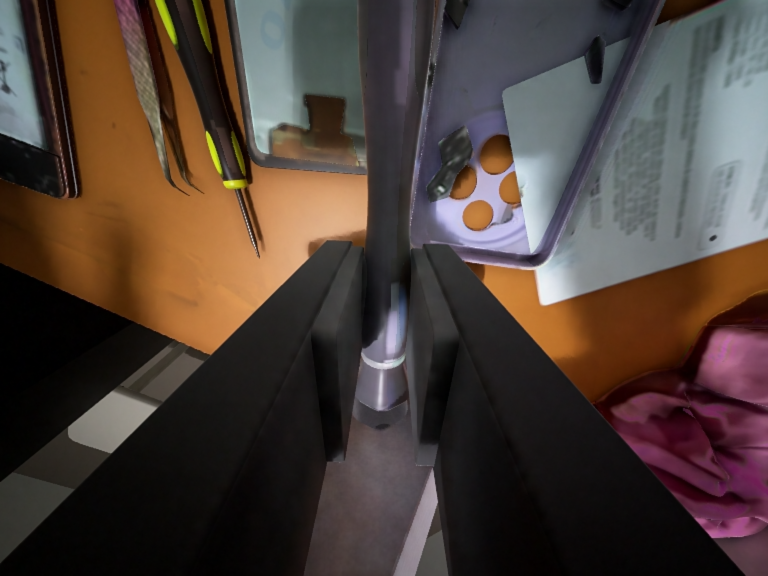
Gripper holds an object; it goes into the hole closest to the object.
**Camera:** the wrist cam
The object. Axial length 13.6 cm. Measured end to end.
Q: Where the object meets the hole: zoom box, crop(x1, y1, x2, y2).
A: crop(200, 130, 500, 430)
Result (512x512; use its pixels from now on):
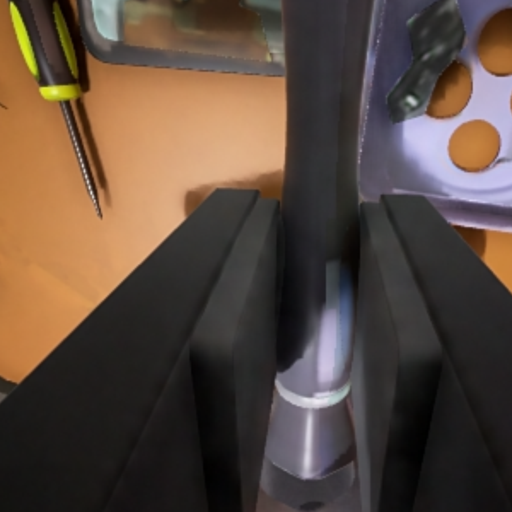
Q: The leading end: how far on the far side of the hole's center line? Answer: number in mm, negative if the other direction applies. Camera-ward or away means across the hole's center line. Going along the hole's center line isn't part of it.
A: -2.2
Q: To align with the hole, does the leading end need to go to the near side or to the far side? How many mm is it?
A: Far side, 2.2 mm
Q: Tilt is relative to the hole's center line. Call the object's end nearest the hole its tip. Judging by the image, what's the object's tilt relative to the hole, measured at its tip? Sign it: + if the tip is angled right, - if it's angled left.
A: -4.7°
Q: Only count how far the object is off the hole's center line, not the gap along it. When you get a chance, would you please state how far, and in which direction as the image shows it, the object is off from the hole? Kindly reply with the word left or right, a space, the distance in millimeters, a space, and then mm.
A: right 1.0 mm
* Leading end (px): (310, 442)
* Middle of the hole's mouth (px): (307, 464)
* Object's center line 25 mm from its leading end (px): (315, 331)
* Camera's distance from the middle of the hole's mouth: 9.3 cm
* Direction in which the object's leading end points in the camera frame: [-0.03, 0.90, 0.44]
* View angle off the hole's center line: 39.0°
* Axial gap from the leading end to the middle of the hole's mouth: 8.3 mm
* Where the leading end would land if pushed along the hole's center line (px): (313, 473)
